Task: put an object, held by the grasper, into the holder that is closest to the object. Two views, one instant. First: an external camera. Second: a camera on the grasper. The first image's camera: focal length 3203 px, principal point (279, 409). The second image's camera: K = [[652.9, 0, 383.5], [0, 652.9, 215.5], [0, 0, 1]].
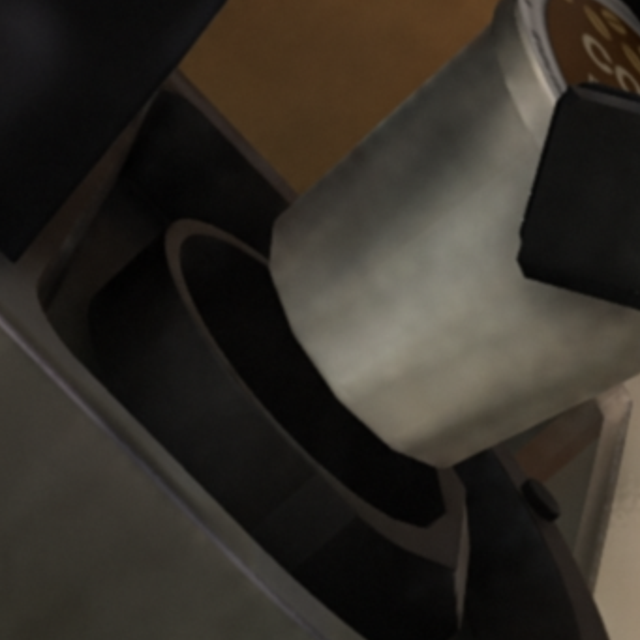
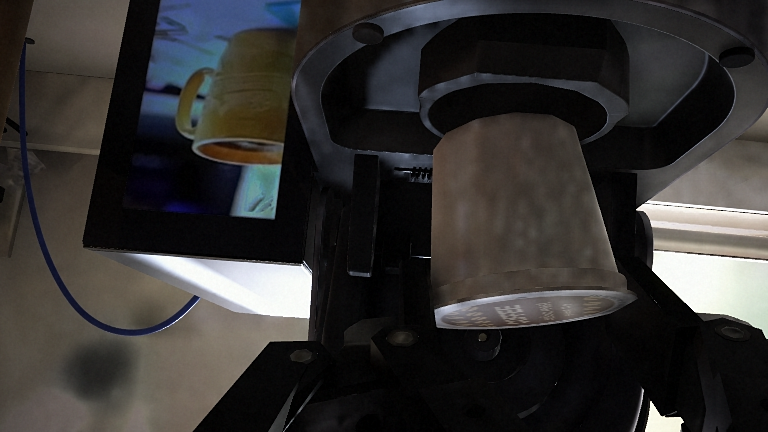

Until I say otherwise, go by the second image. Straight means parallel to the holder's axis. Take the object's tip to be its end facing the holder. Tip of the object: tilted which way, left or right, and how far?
9° to the left

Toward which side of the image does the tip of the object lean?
Left

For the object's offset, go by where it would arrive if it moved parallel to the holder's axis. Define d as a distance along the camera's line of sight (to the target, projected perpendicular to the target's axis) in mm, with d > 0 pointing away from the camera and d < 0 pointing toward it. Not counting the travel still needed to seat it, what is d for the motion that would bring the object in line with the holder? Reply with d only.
1.8

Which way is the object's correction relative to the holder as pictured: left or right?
Right

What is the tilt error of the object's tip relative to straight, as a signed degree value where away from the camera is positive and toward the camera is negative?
+2°
